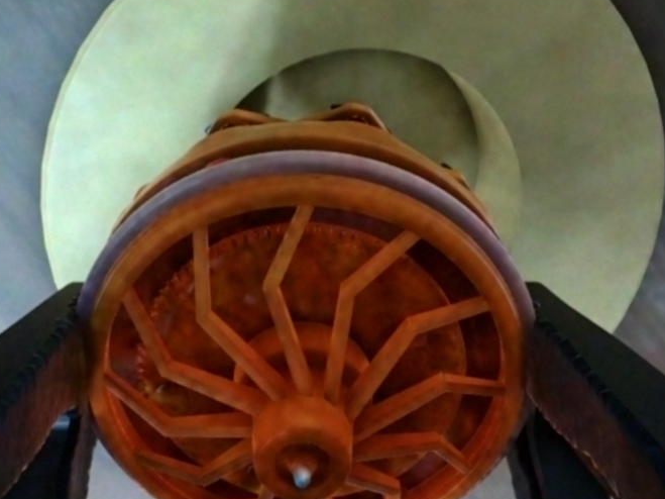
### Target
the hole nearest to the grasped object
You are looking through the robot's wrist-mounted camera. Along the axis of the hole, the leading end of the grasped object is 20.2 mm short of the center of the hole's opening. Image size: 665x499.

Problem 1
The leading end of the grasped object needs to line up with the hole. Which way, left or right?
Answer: Right
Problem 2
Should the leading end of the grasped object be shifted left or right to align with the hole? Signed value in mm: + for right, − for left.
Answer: 11
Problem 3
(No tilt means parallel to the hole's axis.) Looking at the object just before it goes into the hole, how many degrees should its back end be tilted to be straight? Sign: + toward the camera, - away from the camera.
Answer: +3°
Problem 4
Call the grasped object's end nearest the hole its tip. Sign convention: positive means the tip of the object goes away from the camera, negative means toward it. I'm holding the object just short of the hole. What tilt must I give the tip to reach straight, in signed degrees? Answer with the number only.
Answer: 3
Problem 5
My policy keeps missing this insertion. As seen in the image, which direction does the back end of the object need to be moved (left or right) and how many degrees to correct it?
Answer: Right, 7 degrees
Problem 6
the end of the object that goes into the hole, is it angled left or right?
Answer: right
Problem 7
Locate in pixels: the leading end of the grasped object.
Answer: (303, 268)
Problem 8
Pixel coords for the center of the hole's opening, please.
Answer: (359, 211)
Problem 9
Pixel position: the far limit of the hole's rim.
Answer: (402, 350)
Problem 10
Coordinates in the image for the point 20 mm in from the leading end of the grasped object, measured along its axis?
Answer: (302, 361)
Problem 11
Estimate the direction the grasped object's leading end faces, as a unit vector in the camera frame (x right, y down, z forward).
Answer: [0.04, -0.34, 0.94]
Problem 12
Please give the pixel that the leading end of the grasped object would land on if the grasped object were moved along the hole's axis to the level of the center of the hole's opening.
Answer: (292, 213)
